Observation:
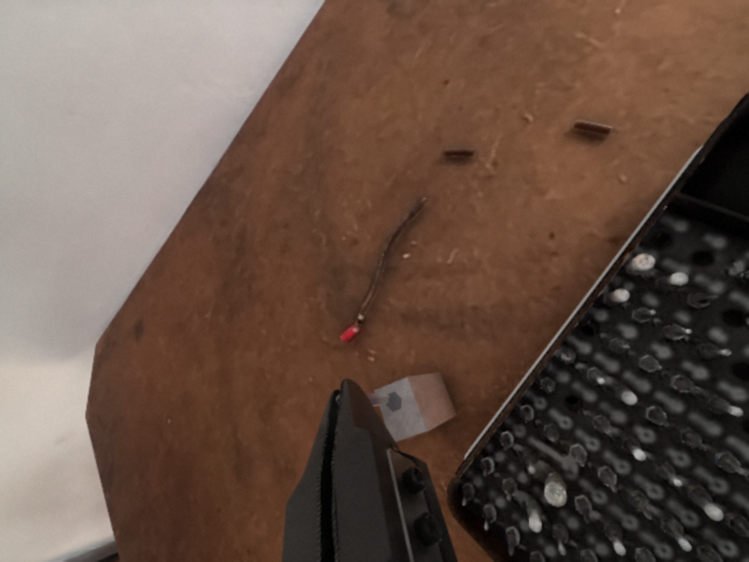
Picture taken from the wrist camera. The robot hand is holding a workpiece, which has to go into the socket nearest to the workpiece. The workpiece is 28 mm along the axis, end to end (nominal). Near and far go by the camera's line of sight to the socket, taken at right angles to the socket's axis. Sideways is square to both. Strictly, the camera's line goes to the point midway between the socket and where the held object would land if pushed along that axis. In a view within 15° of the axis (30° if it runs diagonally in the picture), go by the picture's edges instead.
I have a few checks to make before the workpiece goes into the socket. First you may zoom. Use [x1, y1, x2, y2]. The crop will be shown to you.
[310, 350, 430, 470]
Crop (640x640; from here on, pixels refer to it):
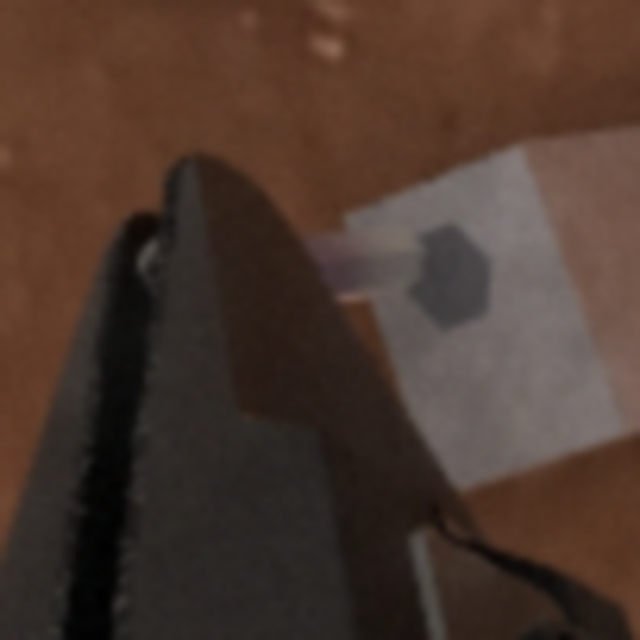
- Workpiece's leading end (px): (397, 259)
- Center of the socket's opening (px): (448, 276)
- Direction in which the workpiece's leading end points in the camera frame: [0.47, 0.23, 0.85]
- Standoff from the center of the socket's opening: 7.6 mm
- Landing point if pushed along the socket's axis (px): (442, 248)
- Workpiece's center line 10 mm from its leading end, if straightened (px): (330, 275)

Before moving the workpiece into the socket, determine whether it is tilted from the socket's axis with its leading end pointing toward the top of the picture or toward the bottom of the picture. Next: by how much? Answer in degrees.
2° down
